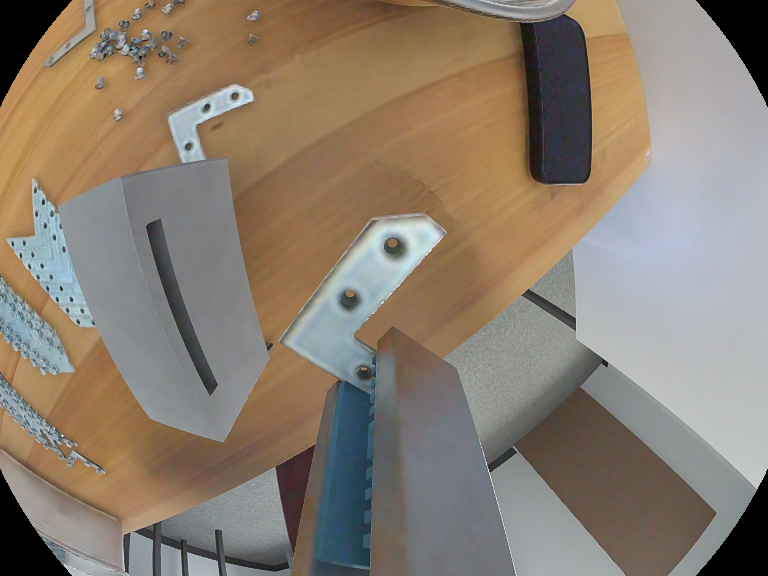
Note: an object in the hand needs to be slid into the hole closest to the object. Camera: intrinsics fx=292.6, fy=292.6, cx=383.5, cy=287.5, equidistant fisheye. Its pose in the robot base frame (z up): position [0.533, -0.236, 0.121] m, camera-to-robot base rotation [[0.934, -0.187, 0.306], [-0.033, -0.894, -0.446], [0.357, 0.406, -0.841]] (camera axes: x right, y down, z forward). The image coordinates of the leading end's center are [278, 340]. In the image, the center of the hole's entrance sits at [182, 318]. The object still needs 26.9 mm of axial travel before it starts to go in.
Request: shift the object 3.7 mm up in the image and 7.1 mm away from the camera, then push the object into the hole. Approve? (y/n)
No. That move goes the wrong way. Tilt the object's rear end 5.2° down in the image, pivoting on its leading end. Move the object 3.7 mm up in the image and 7.1 mm toward the camera. Then guide it straight in.
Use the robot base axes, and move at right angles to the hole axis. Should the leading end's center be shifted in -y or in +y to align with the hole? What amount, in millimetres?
+y, 7.2 mm
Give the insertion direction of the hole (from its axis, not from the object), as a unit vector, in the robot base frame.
[-0.91, 0.00, -0.42]
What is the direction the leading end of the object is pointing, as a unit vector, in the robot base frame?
[-0.92, -0.08, -0.38]
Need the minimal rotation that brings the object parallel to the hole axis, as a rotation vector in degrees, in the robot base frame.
[2, -3, -4]
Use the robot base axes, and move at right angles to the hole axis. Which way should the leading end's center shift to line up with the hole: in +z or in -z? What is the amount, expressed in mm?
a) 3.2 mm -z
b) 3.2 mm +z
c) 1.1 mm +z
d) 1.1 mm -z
b
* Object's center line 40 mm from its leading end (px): [442, 328]
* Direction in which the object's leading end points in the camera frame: [-0.99, 0.09, 0.07]
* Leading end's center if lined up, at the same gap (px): [266, 323]
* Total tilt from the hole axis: 5.2°
